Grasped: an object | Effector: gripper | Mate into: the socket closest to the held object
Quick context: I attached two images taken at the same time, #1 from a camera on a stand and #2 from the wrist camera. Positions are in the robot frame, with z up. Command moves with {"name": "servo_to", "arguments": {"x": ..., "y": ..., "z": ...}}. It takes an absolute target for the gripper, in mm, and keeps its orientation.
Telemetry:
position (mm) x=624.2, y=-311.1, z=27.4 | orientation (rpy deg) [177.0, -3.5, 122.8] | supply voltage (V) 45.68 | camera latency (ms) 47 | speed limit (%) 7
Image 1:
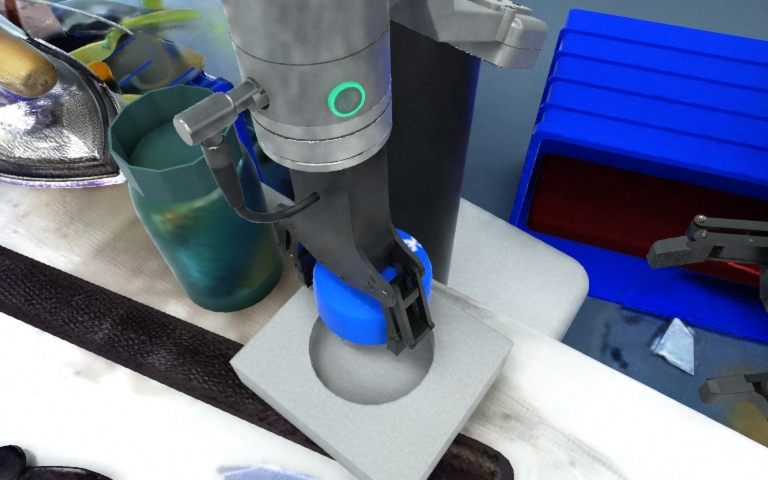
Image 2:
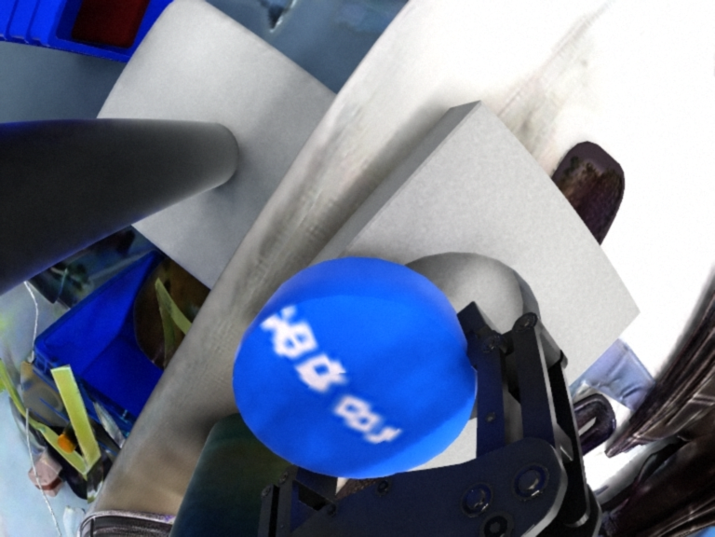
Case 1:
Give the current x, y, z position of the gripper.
x=624.2, y=-311.1, z=27.4
